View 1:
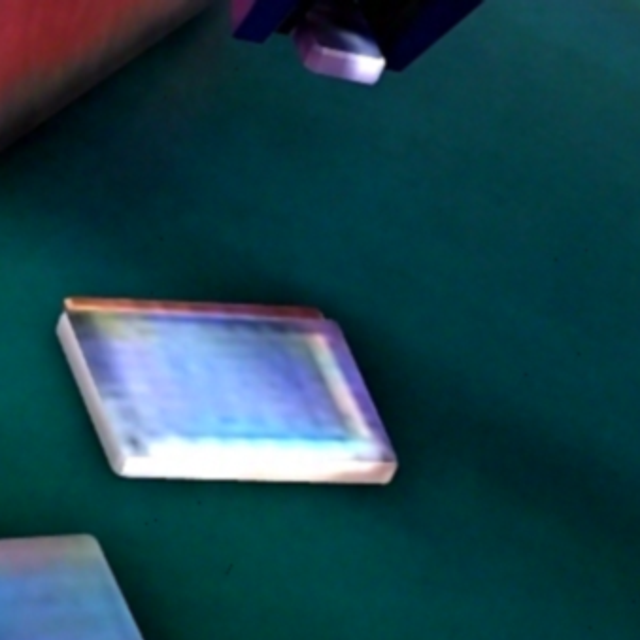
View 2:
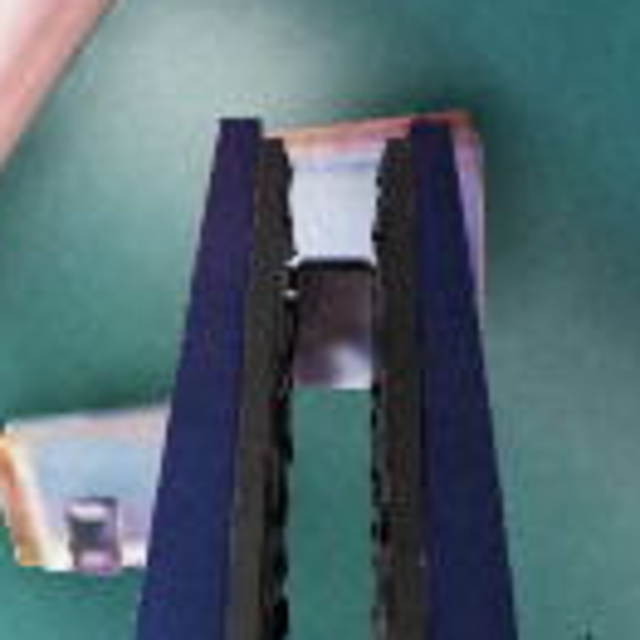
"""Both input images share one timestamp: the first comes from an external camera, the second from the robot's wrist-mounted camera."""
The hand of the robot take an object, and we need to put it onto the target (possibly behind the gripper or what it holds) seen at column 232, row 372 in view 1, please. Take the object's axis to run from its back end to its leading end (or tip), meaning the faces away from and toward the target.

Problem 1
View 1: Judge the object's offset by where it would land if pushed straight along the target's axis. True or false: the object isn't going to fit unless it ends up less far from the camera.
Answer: True
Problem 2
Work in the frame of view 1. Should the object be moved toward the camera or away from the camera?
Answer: toward the camera
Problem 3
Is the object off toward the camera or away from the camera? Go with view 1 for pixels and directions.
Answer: away from the camera
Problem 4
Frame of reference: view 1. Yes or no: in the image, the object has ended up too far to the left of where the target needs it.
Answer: Yes
